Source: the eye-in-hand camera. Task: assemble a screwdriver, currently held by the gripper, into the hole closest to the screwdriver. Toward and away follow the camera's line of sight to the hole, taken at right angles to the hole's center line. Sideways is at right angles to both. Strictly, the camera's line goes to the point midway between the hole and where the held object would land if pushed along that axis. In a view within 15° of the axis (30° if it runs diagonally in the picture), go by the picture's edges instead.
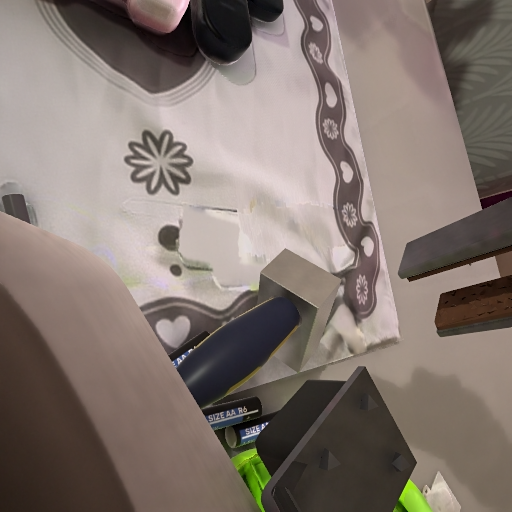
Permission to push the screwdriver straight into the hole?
Not yet. Swing the screwdriver's tail end 8.5° right, pivoting on its leading end. Shift the screwdriver 1.0 mm left and 9.6 mm farther from the camera. Then slide it straight in.
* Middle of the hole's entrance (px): (284, 311)
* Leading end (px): (288, 310)
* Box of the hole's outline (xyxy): [268, 295, 302, 327]
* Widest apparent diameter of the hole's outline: 41 px
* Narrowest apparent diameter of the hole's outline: 22 px
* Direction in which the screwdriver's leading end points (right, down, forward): [0.70, -0.43, 0.57]
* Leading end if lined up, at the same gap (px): (281, 315)
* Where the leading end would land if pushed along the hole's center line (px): (291, 306)
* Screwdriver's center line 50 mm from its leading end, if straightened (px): (232, 373)
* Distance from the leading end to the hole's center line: 9.6 mm
